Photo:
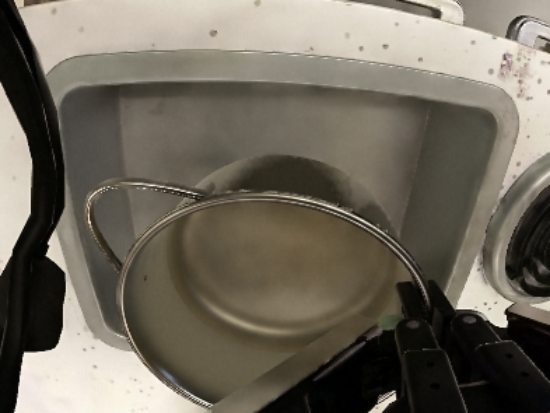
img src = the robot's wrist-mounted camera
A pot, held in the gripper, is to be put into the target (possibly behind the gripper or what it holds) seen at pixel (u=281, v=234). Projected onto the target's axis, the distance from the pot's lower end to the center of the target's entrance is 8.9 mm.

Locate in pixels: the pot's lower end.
(283, 255)
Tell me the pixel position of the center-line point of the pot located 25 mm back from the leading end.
(278, 285)
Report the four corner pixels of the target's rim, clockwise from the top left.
(54, 88), (505, 113), (432, 326), (110, 339)
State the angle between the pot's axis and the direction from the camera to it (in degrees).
34.8
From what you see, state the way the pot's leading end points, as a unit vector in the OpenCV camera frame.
[-0.05, -0.55, 0.83]
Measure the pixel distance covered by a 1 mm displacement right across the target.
1.9
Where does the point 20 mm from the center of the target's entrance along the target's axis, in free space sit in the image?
(285, 256)
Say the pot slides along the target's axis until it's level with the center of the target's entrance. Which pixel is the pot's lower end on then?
(281, 245)
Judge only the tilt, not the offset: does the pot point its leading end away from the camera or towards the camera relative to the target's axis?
Away
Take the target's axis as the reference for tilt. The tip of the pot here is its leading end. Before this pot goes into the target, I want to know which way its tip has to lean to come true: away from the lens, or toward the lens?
Toward the lens
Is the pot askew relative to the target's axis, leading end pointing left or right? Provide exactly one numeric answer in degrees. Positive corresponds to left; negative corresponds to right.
-10.3
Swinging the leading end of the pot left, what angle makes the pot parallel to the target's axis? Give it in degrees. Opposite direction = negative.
10.3
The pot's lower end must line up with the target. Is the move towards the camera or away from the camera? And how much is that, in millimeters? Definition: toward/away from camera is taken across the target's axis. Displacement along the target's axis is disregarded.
7.1 mm towards
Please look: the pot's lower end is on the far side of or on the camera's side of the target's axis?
Far side
